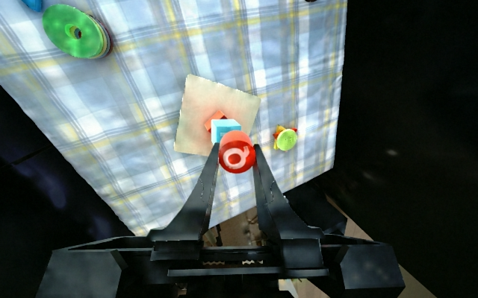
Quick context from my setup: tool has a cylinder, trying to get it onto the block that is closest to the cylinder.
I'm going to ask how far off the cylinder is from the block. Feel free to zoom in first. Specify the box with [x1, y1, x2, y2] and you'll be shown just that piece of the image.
[210, 90, 310, 190]
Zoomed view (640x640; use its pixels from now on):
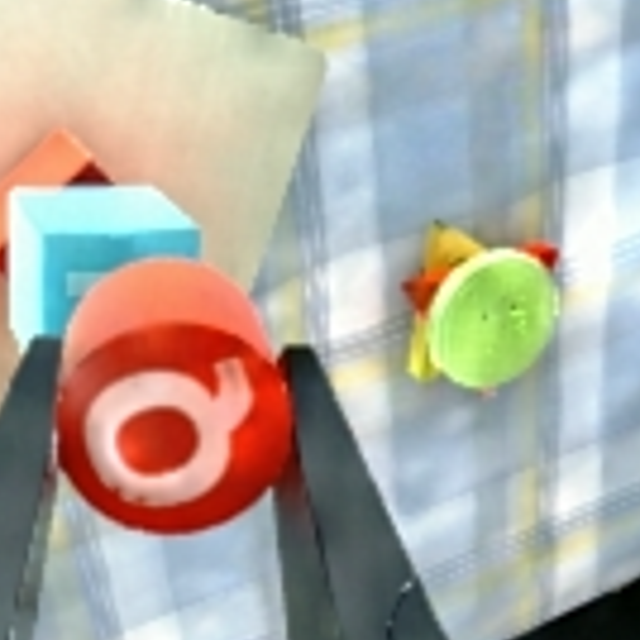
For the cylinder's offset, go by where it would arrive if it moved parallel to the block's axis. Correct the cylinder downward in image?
Yes
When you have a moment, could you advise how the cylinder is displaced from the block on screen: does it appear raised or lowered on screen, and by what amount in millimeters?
Raised, 3.1 mm
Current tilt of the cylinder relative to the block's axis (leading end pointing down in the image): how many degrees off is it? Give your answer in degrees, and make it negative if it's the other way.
2
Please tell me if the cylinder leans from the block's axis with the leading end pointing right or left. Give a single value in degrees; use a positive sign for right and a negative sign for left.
15
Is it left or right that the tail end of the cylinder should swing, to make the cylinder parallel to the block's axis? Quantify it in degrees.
15° right
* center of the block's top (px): (120, 310)
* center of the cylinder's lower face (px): (165, 353)
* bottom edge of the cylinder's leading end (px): (166, 442)
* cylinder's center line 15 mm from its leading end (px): (169, 392)
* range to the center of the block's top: 17.8 cm
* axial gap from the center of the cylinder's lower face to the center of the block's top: 26.9 mm
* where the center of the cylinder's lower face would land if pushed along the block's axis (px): (119, 294)
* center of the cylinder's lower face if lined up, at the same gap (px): (166, 371)
